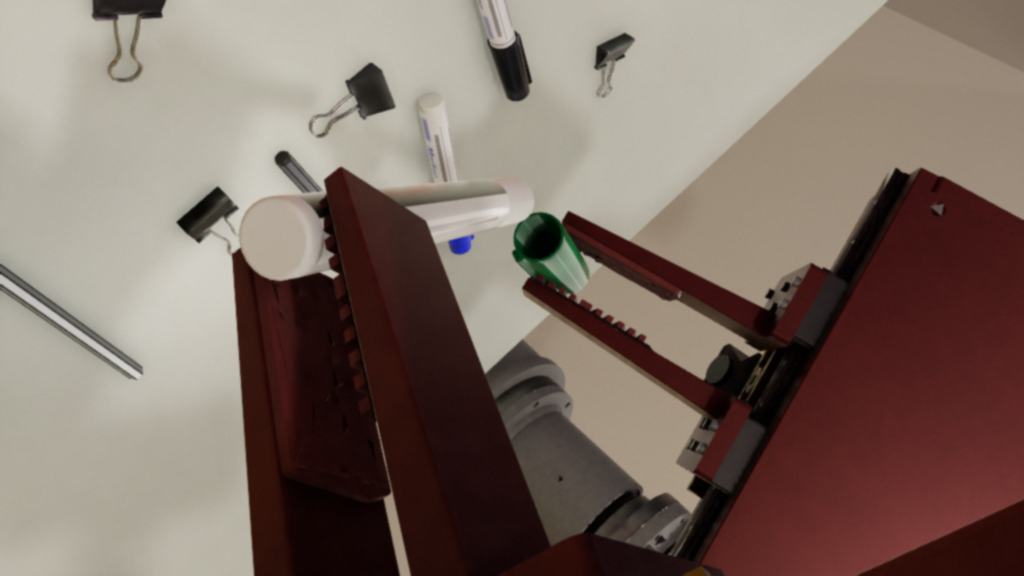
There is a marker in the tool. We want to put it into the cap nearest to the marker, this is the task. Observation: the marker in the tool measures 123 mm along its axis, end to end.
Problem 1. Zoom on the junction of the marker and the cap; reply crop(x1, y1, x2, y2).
crop(370, 40, 600, 270)
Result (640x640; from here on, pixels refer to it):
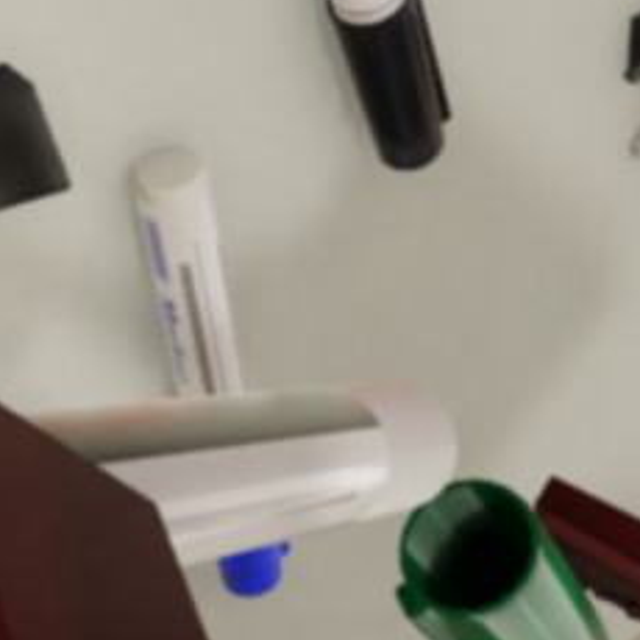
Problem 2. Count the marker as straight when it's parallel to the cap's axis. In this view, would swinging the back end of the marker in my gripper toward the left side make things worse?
Yes
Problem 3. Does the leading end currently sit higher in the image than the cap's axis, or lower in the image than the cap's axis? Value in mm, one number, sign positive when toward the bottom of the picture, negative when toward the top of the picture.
-6
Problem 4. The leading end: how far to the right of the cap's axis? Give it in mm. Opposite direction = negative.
-3
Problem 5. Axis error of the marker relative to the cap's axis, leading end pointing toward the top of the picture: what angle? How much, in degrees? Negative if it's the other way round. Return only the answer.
+23
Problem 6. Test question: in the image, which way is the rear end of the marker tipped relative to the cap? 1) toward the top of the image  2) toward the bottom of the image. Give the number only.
2
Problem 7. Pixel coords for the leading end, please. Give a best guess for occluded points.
(398, 446)
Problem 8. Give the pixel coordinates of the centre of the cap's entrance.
(468, 547)
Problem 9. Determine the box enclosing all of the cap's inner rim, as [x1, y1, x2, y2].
[406, 485, 531, 610]
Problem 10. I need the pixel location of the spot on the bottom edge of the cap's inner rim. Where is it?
(468, 610)
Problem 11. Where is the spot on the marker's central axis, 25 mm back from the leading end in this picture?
(317, 459)
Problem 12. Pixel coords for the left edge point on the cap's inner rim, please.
(405, 553)
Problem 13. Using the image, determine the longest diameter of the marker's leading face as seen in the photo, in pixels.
129 px
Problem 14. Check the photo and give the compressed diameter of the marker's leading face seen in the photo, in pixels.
121 px
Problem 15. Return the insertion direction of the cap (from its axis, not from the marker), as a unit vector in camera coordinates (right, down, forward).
[0.29, 0.26, 0.92]
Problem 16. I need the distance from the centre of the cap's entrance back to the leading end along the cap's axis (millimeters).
16 mm
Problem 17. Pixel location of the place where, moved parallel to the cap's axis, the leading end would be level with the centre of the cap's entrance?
(439, 496)
